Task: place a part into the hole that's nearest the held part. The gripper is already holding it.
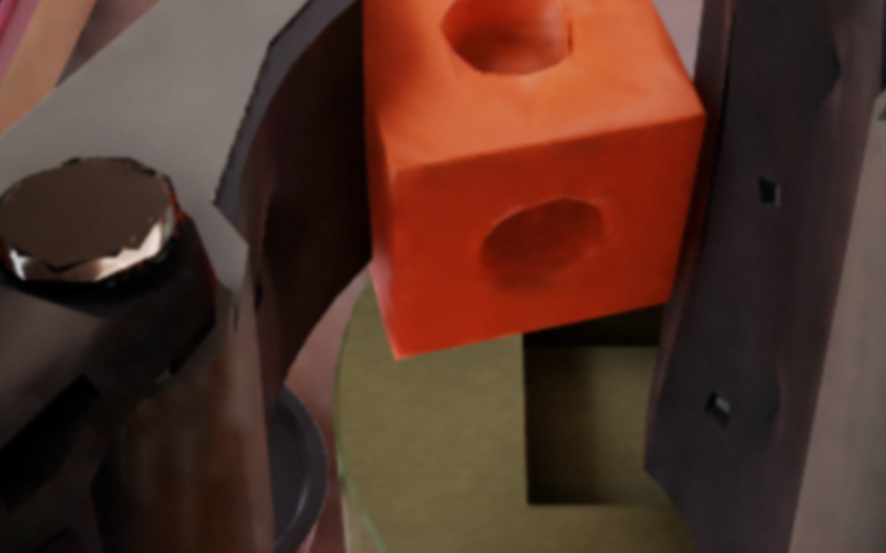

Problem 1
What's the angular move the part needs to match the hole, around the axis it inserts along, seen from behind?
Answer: 14.6 degrees clockwise
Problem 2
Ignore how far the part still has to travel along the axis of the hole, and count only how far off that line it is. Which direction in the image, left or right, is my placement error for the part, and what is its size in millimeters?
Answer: Left, 13.8 mm
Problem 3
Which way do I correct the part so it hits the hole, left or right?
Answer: right
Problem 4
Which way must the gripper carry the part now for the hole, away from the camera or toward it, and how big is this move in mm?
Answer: Away from the camera, 7.5 mm.
